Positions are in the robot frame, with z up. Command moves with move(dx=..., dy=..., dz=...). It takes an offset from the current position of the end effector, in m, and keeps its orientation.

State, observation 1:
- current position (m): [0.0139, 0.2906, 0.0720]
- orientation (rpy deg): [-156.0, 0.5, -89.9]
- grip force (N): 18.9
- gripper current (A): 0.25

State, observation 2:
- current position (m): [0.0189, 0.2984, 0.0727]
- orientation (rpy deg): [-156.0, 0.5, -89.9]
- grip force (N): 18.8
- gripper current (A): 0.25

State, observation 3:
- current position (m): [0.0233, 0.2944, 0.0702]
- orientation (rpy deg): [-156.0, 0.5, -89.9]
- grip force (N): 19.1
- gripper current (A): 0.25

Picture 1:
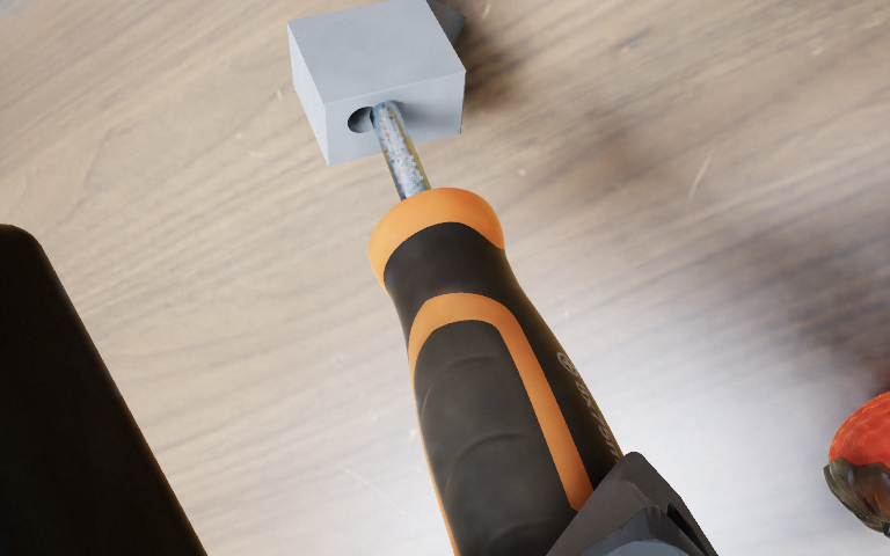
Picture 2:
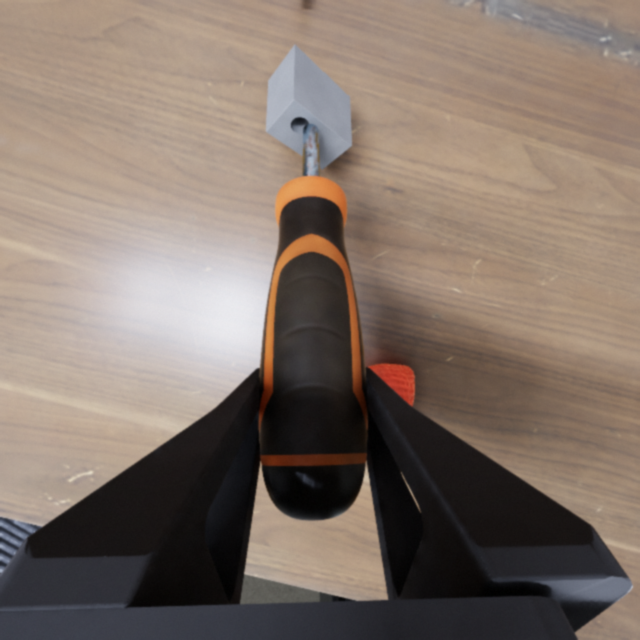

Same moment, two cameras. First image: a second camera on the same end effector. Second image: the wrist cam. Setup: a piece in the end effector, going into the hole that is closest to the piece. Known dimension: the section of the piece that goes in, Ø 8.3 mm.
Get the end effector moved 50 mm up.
move(dx=0.0000, dy=0.0000, dz=0.0500)
